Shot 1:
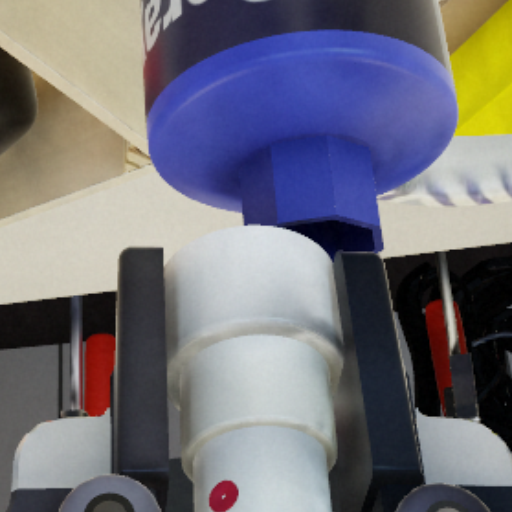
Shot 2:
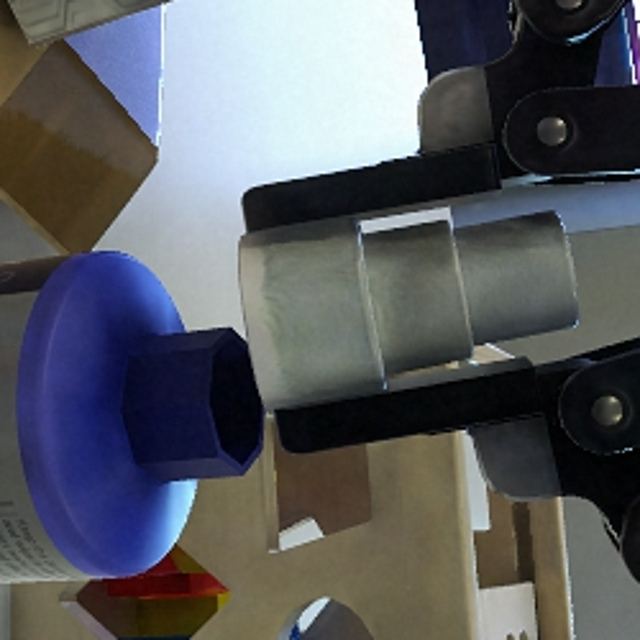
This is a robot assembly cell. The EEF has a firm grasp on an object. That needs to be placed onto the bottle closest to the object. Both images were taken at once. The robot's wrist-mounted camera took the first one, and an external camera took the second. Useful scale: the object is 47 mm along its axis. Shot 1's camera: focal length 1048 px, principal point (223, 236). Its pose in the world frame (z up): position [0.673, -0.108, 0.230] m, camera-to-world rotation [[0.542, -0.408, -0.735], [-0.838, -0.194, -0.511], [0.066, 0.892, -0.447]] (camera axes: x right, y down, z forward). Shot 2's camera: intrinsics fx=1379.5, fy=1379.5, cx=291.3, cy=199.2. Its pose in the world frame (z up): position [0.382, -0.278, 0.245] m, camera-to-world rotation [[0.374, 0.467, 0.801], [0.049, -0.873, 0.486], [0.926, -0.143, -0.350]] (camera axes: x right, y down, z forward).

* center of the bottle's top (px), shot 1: (316, 248)
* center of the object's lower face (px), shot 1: (247, 285)
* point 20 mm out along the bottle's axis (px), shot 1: (330, 370)
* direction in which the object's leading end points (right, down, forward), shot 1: [-0.05, -0.74, 0.68]
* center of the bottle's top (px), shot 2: (237, 401)
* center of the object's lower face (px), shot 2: (255, 325)
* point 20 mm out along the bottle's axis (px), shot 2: (362, 388)
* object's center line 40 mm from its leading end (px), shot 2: (522, 280)
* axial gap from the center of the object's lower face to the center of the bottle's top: 5.2 mm
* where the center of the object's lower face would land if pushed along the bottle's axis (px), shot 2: (224, 329)
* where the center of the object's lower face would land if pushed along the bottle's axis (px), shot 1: (244, 254)
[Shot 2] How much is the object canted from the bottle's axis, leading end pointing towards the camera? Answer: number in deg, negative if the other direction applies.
16
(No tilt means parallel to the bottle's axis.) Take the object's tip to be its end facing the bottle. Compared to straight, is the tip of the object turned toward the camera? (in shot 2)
Yes
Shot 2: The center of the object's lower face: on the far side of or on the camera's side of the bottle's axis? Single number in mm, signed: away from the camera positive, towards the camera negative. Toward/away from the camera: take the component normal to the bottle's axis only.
-2.3
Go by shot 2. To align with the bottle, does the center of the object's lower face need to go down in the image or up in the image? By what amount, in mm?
down, 10.9 mm
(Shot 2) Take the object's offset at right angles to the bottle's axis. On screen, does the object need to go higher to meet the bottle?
No
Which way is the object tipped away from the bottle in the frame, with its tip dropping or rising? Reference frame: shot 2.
dropping
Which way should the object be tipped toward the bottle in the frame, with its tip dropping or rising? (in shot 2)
rising
